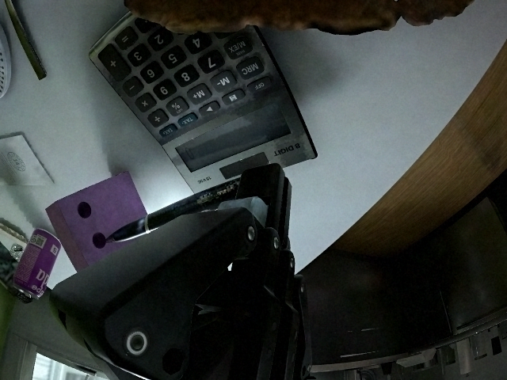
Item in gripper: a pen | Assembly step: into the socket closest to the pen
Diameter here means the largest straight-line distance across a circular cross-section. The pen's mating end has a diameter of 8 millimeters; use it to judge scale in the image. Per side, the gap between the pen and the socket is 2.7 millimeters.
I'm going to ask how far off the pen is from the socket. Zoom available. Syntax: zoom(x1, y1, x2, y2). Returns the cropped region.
zoom(60, 200, 160, 300)
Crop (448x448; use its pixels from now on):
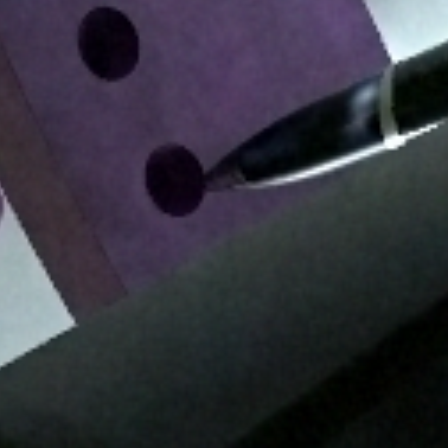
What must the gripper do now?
Swing the pen's back end 4 deg down in the image and 5 deg towards the camera, pivoting on its leading end. Move the pen 2 mm up in the image. Then push it straight in.
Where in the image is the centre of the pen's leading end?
[209, 182]
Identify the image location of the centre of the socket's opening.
[175, 180]
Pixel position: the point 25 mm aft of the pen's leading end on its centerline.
[295, 147]
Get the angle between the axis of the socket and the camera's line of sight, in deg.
32
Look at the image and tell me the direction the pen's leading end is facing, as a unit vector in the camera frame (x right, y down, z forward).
[-0.90, 0.34, 0.28]
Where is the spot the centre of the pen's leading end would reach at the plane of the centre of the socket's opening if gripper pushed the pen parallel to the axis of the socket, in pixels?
[177, 190]
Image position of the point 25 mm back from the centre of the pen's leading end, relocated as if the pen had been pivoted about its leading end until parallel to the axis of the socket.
[289, 160]
